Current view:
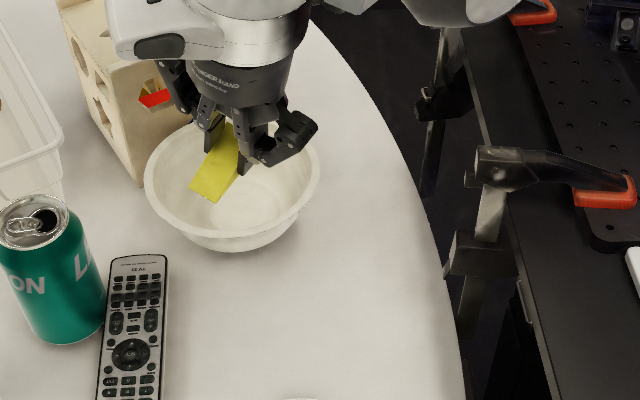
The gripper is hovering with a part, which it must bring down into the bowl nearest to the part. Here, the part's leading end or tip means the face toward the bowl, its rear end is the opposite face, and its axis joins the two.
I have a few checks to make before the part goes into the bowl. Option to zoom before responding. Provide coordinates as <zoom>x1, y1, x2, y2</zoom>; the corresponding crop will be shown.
<zoom>90, 0, 460, 370</zoom>
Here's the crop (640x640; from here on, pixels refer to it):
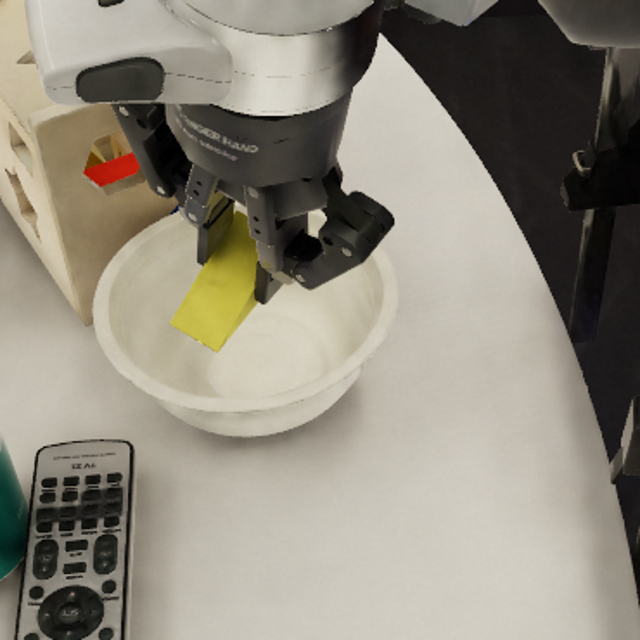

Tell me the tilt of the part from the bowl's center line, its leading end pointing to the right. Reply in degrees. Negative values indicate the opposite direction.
3

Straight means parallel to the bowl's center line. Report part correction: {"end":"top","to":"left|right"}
{"end":"top","to":"right"}

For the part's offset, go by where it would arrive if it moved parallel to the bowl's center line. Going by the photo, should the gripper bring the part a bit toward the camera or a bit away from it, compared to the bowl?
A bit away from the camera, 9.4 mm.

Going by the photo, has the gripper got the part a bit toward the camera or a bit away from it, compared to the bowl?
A bit toward the camera, 9.4 mm.

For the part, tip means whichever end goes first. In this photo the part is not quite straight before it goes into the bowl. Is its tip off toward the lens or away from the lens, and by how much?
Away from the lens, 15°

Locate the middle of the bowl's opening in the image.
(247, 295)

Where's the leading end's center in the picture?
(230, 294)

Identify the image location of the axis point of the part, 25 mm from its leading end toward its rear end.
(223, 267)

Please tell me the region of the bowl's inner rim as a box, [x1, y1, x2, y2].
[110, 205, 381, 397]

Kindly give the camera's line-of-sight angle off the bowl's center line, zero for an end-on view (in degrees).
46°

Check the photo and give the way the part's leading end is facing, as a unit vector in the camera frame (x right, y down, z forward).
[0.03, 0.48, 0.88]

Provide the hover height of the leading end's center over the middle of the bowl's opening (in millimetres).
11.4 mm

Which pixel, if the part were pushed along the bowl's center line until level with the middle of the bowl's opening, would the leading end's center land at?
(232, 310)

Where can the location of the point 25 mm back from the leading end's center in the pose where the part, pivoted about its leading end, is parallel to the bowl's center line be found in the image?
(225, 257)
